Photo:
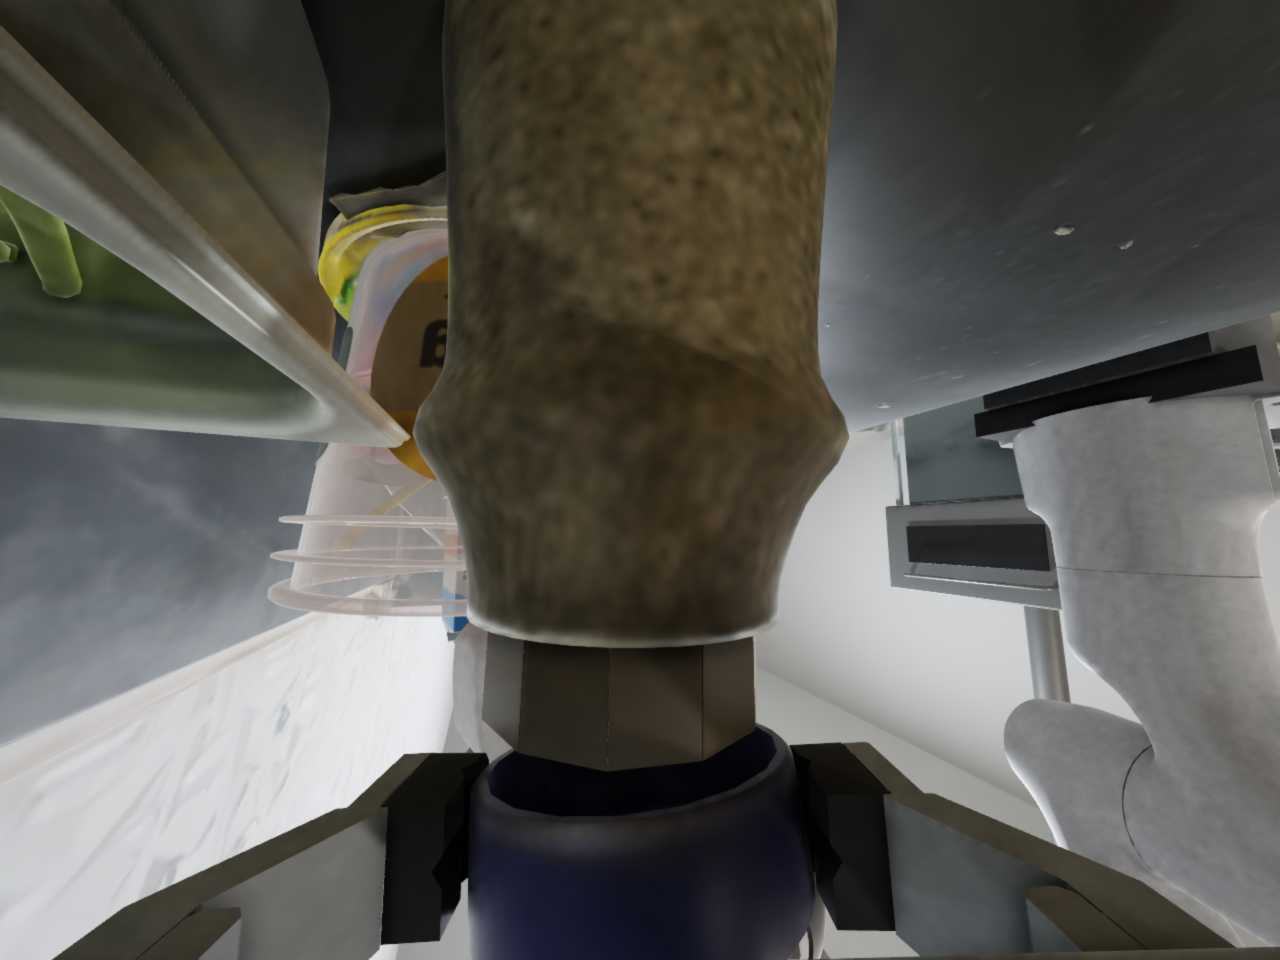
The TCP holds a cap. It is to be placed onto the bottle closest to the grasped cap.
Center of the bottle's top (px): (623, 693)
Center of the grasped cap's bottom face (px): (634, 749)
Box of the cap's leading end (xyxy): [471, 711, 791, 826]
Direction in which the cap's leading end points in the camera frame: [-0.09, -0.94, 0.33]
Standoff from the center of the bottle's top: 10 mm
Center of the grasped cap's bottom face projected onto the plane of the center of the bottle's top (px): (635, 693)
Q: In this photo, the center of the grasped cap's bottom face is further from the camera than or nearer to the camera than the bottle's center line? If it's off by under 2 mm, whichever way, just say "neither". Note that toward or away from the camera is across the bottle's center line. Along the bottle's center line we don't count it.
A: neither
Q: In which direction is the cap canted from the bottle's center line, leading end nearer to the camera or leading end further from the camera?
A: Further
